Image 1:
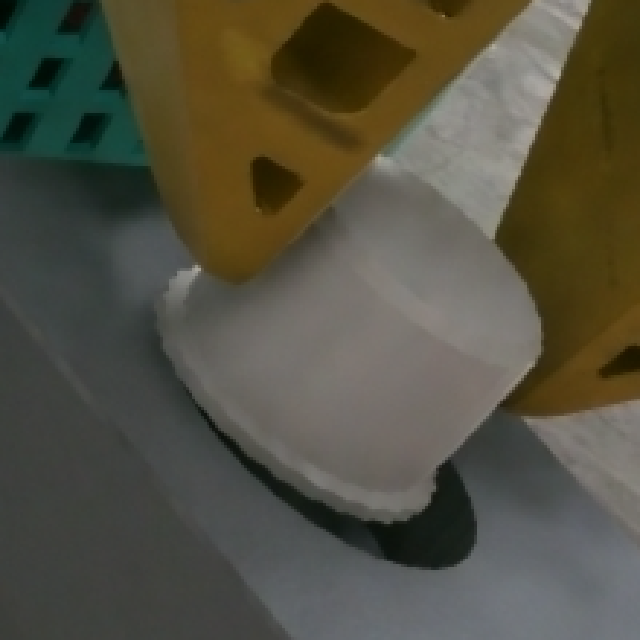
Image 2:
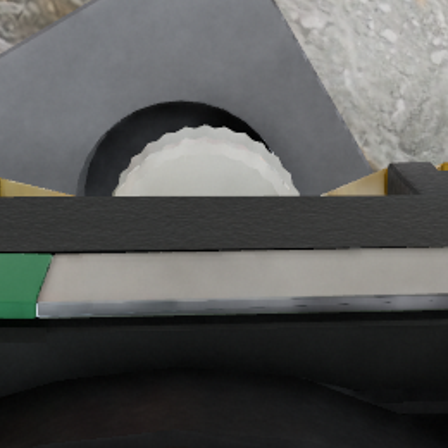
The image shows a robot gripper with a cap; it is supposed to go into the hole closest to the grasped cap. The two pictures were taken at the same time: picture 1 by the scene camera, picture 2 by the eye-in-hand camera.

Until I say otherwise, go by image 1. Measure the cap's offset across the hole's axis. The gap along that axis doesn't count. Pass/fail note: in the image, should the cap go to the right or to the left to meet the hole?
To the right
